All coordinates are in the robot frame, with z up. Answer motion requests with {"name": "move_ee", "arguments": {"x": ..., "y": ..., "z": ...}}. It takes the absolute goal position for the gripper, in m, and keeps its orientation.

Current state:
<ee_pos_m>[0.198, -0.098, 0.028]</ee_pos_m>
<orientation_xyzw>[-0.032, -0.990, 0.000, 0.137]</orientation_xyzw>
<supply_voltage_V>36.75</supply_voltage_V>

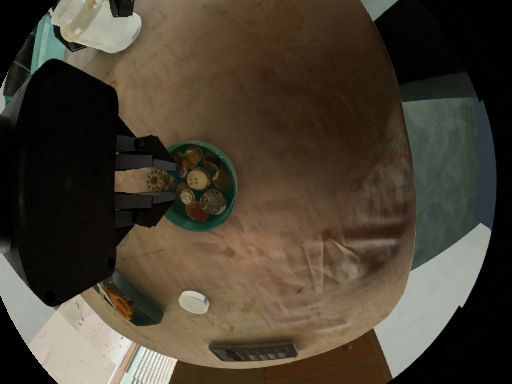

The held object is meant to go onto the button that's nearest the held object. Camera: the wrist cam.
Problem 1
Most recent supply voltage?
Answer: 36.75 V

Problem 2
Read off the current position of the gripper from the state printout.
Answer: [0.198, -0.098, 0.028]

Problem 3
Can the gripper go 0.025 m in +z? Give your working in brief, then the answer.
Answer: Now at [0.198, -0.098, 0.028]
Move by [0.000, 0.000, 0.025]
x: 0.198 + 0.000 = 0.198
y: -0.098 + 0.000 = -0.098
z: 0.028 + 0.025 = 0.053
=> {"name": "move_ee", "arguments": {"x": 0.198, "y": -0.098, "z": 0.053}}

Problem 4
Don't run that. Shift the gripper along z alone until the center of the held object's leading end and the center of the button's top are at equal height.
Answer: {"name": "move_ee", "arguments": {"x": 0.198, "y": -0.098, "z": 0.014}}
